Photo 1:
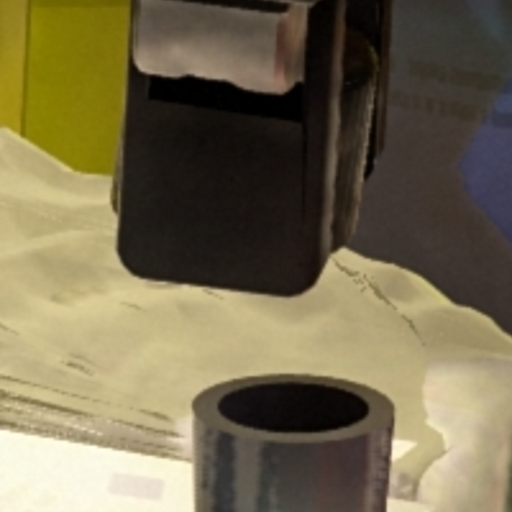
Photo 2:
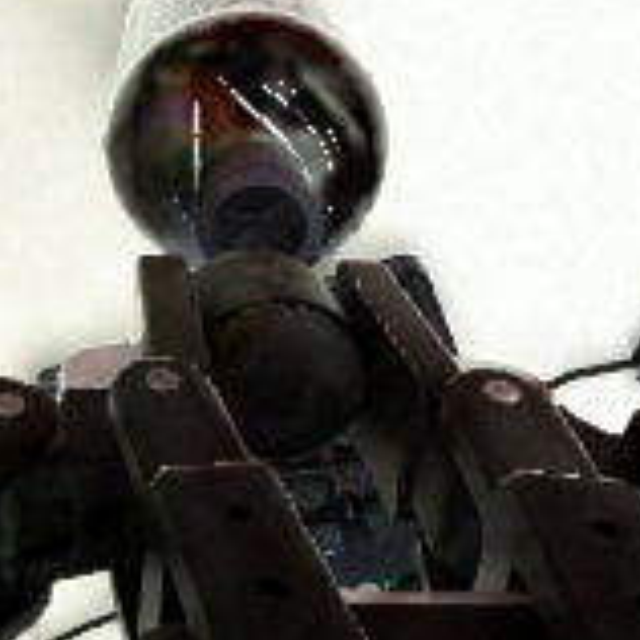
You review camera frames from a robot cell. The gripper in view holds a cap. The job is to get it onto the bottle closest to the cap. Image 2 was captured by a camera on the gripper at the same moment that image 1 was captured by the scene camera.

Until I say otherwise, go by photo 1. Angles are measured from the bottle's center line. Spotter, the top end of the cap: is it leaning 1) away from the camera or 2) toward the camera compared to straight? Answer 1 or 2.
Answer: 2

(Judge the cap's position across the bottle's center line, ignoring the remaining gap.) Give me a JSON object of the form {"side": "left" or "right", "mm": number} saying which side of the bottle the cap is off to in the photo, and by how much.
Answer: {"side": "left", "mm": 7}

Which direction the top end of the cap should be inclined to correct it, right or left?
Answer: It should be inclined to the left.

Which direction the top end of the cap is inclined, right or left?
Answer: It is inclined to the right.

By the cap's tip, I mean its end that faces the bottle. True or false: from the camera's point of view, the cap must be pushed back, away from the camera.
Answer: False
